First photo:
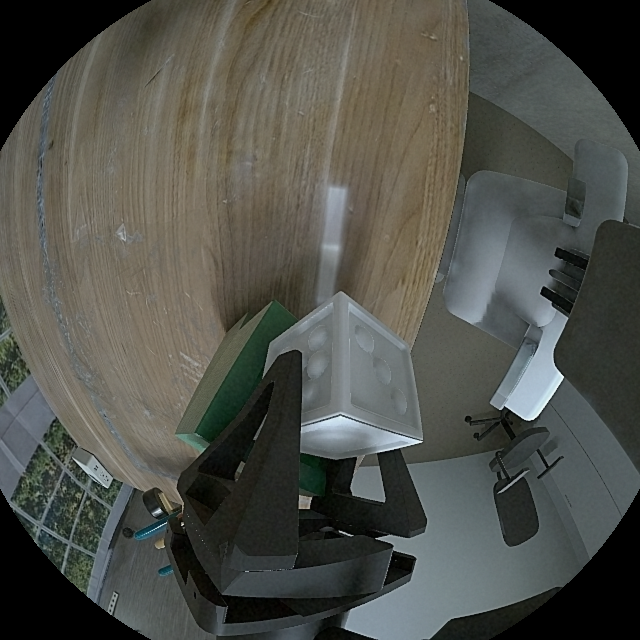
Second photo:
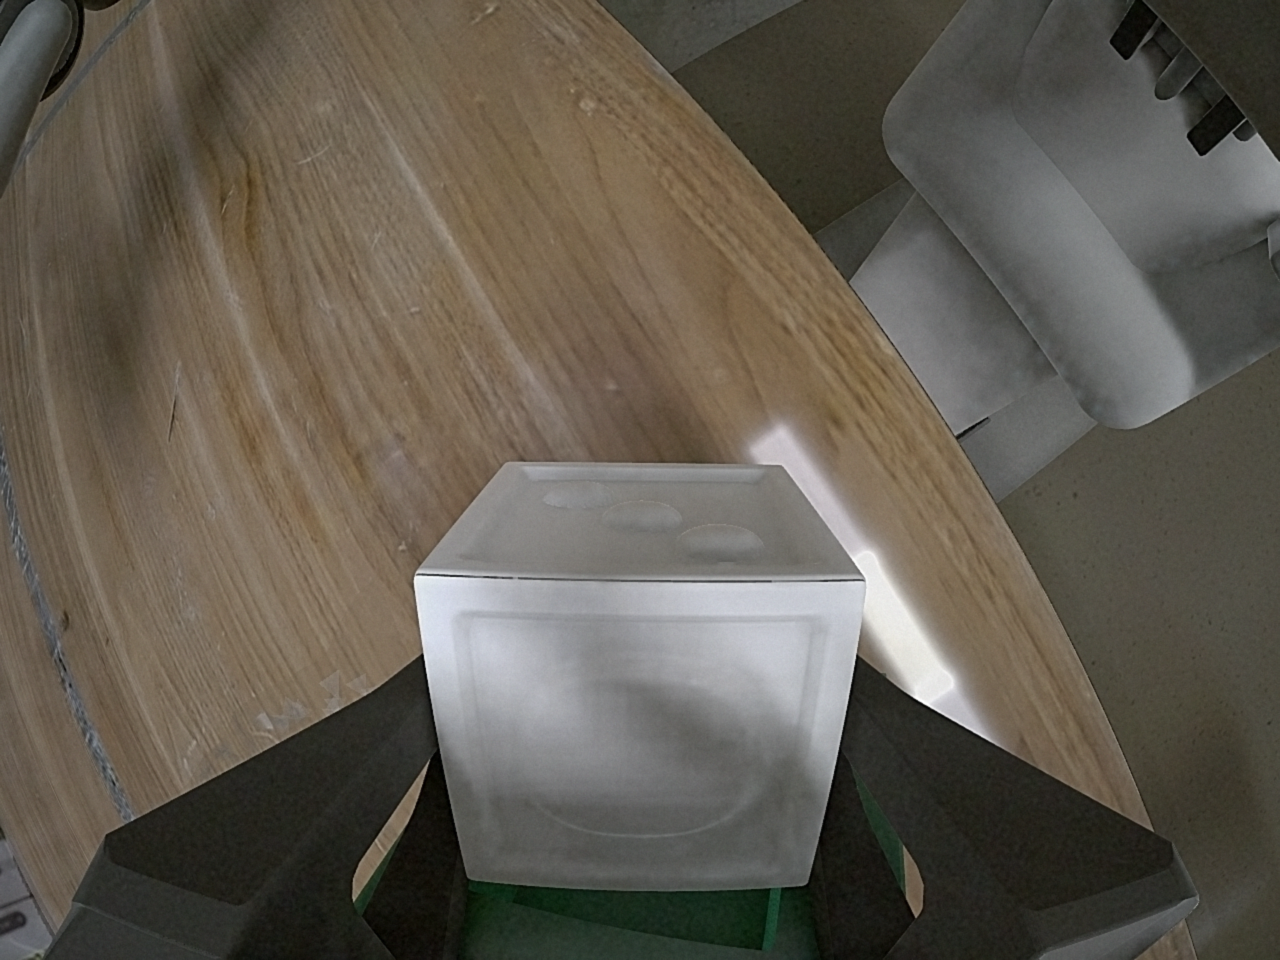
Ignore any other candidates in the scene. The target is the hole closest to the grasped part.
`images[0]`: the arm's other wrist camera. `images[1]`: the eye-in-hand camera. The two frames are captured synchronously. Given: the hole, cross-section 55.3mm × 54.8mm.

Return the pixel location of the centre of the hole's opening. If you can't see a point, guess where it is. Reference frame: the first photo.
(295, 406)

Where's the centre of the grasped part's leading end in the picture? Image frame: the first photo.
(302, 403)

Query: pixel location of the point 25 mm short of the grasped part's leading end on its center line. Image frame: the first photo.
(336, 390)

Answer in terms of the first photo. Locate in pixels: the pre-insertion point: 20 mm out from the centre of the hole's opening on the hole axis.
(319, 399)

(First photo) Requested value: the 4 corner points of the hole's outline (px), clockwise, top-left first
(276, 340), (340, 390), (316, 469), (233, 424)

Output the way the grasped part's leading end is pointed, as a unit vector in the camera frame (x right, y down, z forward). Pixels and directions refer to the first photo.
[-0.67, 0.46, 0.57]

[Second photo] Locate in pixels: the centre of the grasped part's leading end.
(639, 782)

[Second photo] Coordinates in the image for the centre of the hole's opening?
(642, 806)

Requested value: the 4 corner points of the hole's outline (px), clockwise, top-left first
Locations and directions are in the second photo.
(554, 697), (795, 731), (773, 951), (448, 883)

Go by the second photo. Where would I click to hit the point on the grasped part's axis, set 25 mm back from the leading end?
(640, 670)

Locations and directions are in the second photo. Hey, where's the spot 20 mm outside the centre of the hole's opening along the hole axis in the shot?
(642, 731)

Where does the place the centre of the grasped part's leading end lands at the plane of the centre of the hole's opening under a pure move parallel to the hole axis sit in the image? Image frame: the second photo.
(639, 807)

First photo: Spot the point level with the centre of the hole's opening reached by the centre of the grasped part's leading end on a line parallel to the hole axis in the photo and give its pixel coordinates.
(294, 405)

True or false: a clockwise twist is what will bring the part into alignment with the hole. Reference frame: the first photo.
True

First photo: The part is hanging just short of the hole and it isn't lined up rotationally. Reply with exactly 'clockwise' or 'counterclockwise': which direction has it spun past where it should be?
counterclockwise

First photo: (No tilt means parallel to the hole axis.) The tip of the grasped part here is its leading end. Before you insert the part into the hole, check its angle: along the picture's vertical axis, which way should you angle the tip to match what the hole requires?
Up

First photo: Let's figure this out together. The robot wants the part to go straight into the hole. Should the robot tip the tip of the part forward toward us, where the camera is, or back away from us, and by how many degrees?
Back away from us, 3 degrees.

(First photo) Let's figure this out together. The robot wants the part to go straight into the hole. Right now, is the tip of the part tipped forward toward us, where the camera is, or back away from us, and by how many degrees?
Forward toward us, 3 degrees.

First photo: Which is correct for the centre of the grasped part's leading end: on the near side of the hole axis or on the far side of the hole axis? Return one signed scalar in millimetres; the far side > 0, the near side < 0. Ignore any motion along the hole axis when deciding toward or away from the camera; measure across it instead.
0

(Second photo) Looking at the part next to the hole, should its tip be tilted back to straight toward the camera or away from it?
Its tip should be tilted back away from the camera.

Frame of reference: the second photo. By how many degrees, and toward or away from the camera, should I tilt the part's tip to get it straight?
5 degrees, away from the camera.
